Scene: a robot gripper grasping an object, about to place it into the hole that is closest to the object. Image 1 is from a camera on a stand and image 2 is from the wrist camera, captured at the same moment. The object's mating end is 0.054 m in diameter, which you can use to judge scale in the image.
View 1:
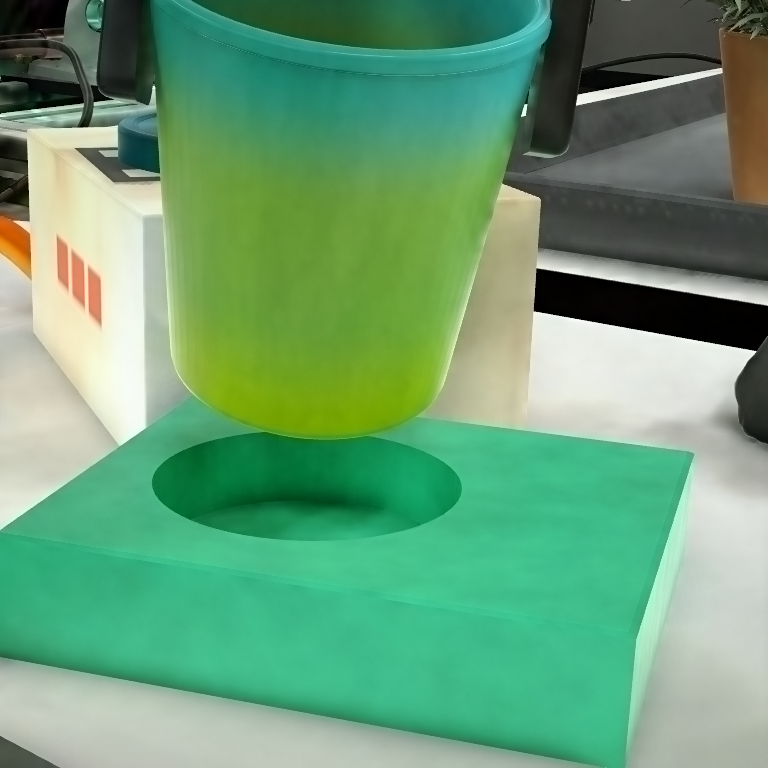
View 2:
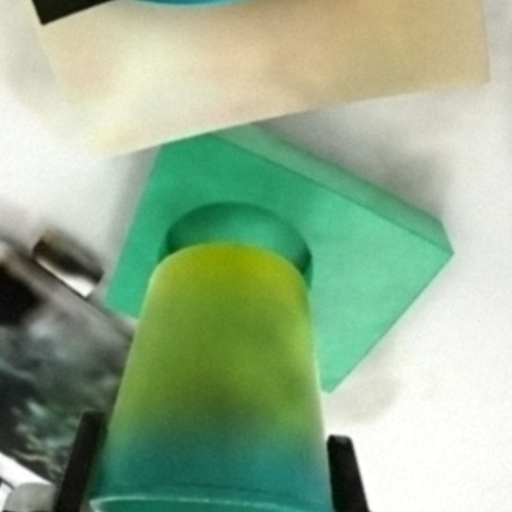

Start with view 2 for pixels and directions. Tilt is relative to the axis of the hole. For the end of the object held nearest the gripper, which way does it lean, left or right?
right

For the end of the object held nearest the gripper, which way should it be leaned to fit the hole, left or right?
left

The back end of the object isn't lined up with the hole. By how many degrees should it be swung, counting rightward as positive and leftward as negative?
-5°

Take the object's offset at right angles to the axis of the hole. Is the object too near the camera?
Yes

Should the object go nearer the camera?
No

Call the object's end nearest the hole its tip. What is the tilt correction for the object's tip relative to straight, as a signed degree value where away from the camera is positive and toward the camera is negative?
+16°

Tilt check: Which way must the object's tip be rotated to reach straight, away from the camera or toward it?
The tip must be rotated 16° away from the camera.
